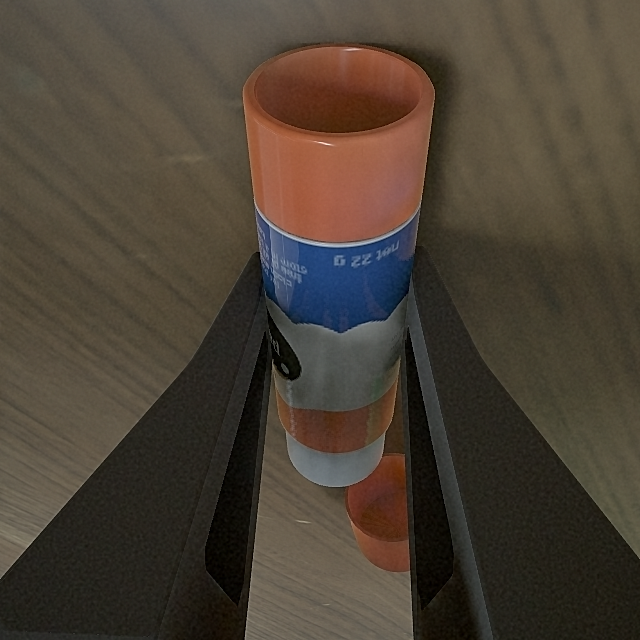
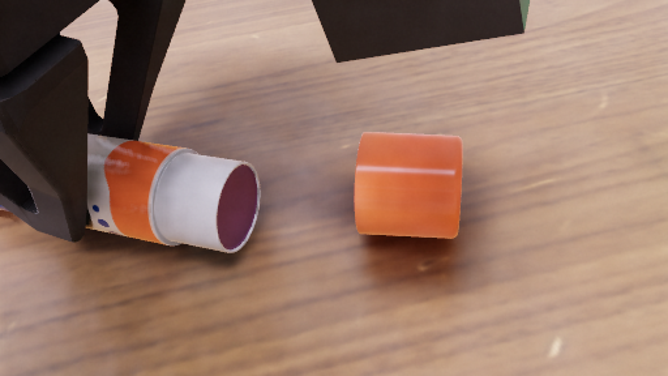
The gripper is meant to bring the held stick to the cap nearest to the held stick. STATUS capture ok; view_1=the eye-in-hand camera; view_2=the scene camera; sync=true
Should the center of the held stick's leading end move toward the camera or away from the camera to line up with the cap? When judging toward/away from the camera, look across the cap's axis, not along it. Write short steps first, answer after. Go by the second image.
The second image: leading end at (239, 207), cap at (362, 182)
The first image: leading end at (335, 442), cap at (391, 495)
Let g be the gap along the axis, d the offset away from the second image's camera, and s the offset downward in the second image
s ≈ 8.3 mm
In the second image it looks 31.9 mm out along the axis: 0.99 g - 0.14 d = 31.9
In the first image it looks -11.7 mm across the axis (right is positive): 0.77 d - 0.64 s = -11.7
Solving: g = 31.0 mm, d = -8.3 mm
=> Away

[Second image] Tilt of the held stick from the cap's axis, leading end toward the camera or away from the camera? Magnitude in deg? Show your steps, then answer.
Leading end at (239, 207)
30 mm back along its center line: (144, 190)
If it were straight, that would be at (136, 201)
The difference has a component of 6.1 px away from the camera
At about 1.97 px/mm, that's 6.1 / 1.97 = 3.1 mm
Its rear end leans asin(3.1 / 30) = 6° that way, so its leading end points toward the camera
=> Toward, 6°

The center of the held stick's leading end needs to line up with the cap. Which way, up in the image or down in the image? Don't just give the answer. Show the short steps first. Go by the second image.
Leading end at (239, 207), cap at (362, 182)
Gap along the axis ≈ 31.0 mm
Pushed straight in, it lands at (356, 214)
Its miss has a component of 31.9 px down in the image
Scale that way ≈ 3.85 px/mm
Offset = 31.9 / 3.85 = 8.3 mm
=> Up
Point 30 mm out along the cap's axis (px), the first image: (382, 441)
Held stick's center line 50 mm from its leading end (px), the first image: (336, 309)
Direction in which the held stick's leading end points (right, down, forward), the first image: [0.01, 0.66, 0.75]
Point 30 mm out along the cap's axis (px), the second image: (255, 177)
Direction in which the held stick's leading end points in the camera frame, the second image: [0.94, 0.15, -0.30]
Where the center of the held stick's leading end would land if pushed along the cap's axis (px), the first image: (350, 497)

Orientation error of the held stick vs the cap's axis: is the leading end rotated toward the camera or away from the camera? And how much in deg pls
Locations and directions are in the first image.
Away, 1°

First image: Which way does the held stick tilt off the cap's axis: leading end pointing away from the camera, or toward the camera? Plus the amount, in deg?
Away, 1°

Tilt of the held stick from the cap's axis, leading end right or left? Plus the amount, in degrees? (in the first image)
Left, 8°
